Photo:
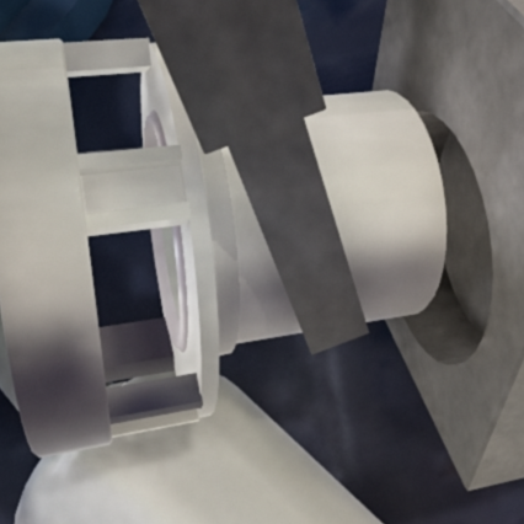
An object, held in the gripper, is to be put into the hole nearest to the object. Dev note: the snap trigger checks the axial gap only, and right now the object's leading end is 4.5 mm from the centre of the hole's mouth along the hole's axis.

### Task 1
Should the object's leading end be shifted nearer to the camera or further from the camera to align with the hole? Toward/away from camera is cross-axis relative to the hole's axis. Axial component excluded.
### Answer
nearer
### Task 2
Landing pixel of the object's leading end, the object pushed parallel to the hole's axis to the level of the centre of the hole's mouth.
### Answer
(414, 200)
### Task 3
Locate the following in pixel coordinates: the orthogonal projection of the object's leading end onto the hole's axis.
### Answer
(409, 240)
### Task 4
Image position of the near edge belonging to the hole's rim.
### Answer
(489, 233)
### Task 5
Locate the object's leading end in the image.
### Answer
(396, 202)
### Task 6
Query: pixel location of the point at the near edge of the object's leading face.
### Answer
(445, 193)
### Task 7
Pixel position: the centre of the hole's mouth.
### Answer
(427, 238)
